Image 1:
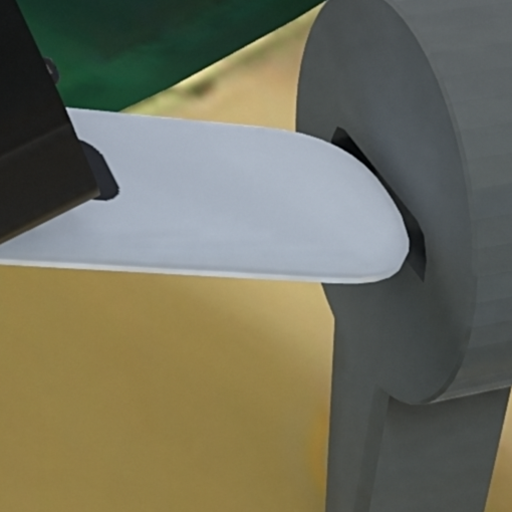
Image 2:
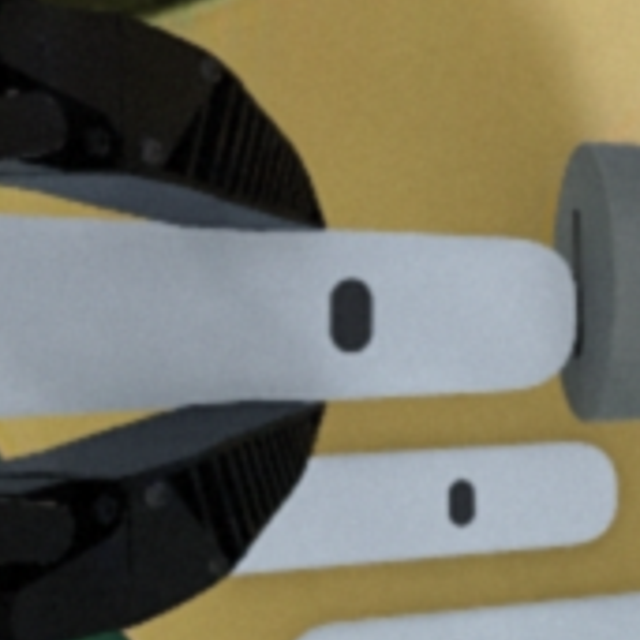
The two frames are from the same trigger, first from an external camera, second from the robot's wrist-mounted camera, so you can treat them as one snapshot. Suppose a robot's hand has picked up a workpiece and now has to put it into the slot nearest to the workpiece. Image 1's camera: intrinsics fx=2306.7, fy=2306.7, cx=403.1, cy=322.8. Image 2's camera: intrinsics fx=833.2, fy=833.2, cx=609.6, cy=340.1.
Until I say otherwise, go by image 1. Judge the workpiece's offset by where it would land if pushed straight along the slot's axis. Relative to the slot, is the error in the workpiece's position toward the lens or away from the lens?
Toward the lens

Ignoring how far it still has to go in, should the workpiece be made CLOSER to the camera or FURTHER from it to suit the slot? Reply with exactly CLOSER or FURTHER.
FURTHER

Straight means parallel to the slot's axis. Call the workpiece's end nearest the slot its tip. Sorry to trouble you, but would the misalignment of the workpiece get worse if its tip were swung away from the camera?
Yes

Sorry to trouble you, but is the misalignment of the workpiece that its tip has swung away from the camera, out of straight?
Yes

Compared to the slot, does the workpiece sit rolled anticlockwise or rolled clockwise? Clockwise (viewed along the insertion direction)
clockwise

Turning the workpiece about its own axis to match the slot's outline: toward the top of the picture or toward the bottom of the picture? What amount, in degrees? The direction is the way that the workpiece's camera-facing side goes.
up, 6 degrees

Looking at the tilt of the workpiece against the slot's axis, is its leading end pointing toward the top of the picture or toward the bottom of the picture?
down

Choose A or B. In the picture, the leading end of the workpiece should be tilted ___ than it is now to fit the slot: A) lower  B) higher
B
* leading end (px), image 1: (392, 207)
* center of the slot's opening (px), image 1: (377, 196)
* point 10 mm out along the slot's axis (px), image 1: (325, 205)
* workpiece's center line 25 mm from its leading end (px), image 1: (265, 197)
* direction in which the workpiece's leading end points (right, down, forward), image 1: [0.84, 0.04, 0.54]
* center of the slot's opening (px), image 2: (577, 283)
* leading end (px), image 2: (576, 314)
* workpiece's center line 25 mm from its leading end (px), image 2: (487, 314)
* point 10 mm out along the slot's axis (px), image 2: (541, 283)
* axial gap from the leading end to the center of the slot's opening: 1.4 mm
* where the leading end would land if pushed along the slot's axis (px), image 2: (581, 314)
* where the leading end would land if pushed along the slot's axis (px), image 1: (399, 206)
